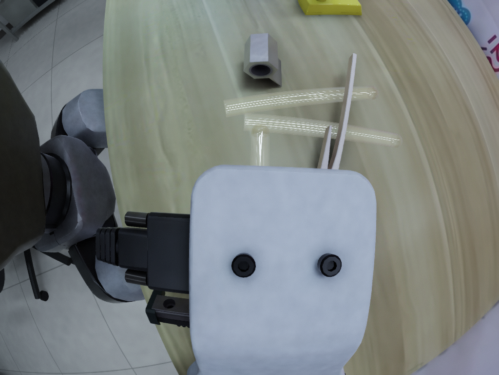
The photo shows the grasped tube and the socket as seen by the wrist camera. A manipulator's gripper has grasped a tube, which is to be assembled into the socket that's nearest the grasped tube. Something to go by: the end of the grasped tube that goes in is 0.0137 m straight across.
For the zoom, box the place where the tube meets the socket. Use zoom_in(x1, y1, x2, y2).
zoom_in(190, 40, 340, 190)
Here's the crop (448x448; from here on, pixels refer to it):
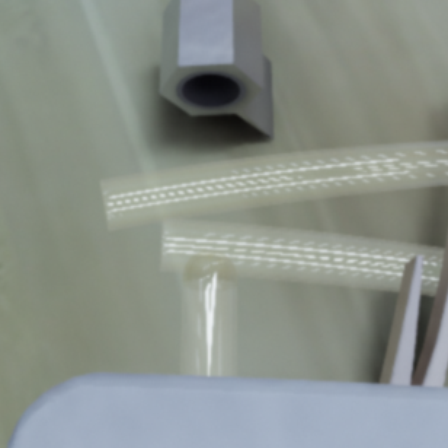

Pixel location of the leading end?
[210, 251]

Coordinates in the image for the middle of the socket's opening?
[211, 91]

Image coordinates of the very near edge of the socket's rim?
[211, 74]

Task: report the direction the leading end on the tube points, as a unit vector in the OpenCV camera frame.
[0.02, -1.00, 0.05]

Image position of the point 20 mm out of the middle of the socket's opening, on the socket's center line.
[210, 151]

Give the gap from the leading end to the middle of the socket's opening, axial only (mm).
48.3

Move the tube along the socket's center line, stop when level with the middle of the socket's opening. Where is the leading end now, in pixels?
[212, 95]

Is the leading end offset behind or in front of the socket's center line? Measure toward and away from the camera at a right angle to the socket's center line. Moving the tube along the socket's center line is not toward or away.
behind

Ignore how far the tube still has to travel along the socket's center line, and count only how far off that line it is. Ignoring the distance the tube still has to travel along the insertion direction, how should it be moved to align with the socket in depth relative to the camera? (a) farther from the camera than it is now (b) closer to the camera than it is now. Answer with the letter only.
b

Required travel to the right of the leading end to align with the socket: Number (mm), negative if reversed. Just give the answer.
-0.3

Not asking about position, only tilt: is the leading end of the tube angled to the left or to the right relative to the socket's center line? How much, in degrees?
0°

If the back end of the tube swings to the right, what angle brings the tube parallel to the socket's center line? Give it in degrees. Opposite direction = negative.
0

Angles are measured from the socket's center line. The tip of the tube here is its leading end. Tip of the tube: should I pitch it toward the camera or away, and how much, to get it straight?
Away, 4°
